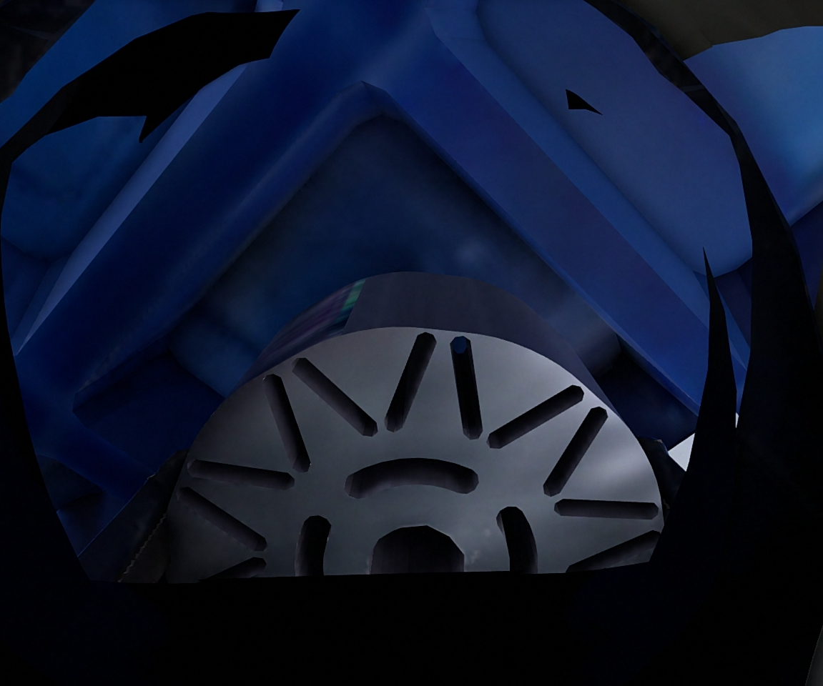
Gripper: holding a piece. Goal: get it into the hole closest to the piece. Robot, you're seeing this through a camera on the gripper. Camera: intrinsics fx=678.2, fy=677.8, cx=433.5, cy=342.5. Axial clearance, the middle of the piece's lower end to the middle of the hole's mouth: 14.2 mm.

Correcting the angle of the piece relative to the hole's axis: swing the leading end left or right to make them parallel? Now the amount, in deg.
Left, 0.9°
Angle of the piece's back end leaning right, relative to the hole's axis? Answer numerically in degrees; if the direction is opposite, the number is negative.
-0.9
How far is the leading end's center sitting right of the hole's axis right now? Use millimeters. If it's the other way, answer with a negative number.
6.7
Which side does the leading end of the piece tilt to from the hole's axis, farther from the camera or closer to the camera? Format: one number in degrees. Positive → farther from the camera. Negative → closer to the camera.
10.9
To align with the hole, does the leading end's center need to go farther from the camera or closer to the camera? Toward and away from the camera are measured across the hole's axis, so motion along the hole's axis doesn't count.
Farther
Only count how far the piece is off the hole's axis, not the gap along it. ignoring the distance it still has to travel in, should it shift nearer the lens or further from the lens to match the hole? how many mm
further from the lens, 0.9 mm
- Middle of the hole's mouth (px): (389, 414)
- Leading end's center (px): (419, 450)
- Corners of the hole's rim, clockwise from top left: (361, 62), (712, 417), (407, 637), (59, 410)
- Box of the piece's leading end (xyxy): [237, 272, 599, 603]
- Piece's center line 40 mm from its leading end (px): (416, 566)
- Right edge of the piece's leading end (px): (599, 457)
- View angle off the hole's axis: 33.5°
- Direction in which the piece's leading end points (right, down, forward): [-0.01, -0.28, 0.96]
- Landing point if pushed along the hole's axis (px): (419, 412)
